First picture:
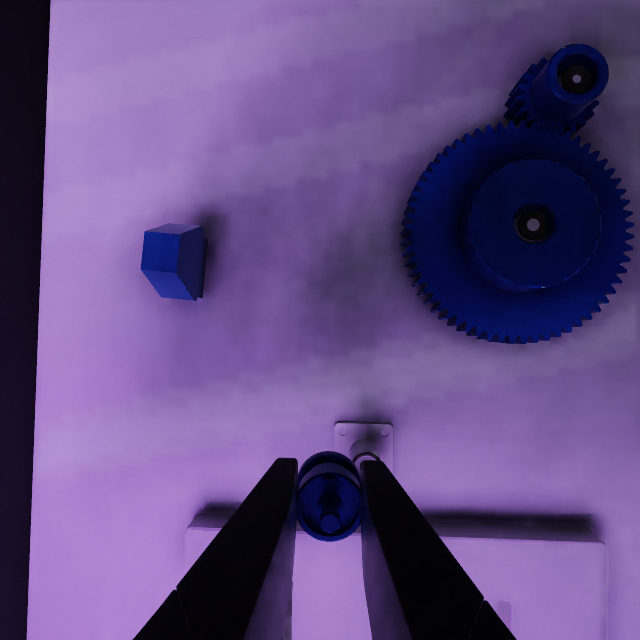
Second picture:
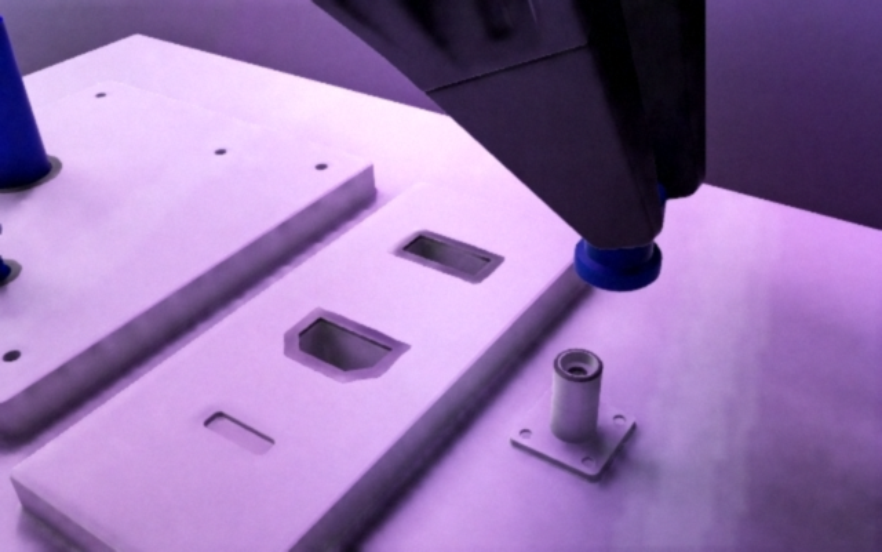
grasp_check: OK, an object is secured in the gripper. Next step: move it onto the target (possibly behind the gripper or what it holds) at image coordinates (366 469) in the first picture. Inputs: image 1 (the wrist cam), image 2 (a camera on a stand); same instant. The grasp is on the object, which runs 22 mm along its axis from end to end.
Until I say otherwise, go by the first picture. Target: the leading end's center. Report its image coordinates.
(328, 481)
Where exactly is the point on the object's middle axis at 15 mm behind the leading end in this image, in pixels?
(329, 507)
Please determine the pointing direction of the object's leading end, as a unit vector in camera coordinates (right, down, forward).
[0.01, 0.03, 1.00]
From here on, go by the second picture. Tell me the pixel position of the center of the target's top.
(578, 363)
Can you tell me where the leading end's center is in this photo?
(616, 267)
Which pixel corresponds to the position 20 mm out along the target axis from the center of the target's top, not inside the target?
(585, 266)
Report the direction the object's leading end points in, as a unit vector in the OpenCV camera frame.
[0.04, 0.80, 0.59]
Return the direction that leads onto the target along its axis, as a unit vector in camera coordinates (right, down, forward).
[0.03, 0.82, 0.57]
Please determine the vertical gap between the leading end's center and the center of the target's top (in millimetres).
15
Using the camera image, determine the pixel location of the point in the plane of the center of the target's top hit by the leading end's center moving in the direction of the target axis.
(609, 335)
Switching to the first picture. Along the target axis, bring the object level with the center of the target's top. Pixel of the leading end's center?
(329, 463)
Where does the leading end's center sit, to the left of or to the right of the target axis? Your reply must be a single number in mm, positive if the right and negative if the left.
-9
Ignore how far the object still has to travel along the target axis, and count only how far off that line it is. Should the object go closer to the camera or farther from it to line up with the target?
Farther
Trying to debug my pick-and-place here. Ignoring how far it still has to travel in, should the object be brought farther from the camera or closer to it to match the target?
Farther
